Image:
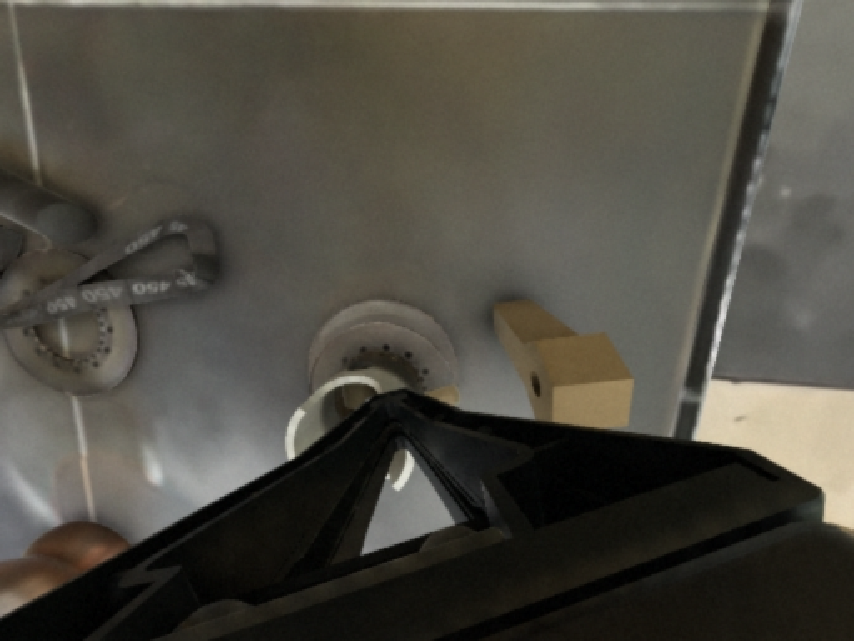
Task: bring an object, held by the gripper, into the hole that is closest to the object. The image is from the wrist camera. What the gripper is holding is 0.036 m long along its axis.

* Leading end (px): [457, 393]
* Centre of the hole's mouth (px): [535, 383]
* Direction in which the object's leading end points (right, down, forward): [0.95, -0.24, 0.21]
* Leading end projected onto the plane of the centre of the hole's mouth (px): [536, 385]
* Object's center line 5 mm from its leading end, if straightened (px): [443, 395]
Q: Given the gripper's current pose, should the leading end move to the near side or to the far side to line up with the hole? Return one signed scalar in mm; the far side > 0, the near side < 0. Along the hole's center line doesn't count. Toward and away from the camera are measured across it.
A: 0
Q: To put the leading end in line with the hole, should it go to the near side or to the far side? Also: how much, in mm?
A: 0 mm
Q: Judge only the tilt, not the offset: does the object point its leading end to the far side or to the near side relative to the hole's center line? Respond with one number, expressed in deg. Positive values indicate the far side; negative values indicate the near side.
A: +14
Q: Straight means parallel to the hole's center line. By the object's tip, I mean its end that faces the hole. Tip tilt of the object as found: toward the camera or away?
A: As found, the tip is tilted 14° away from the camera.
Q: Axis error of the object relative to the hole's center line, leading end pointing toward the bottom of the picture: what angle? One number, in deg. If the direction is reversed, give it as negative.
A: -11
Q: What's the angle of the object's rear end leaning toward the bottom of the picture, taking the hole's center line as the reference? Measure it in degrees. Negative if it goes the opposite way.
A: +11
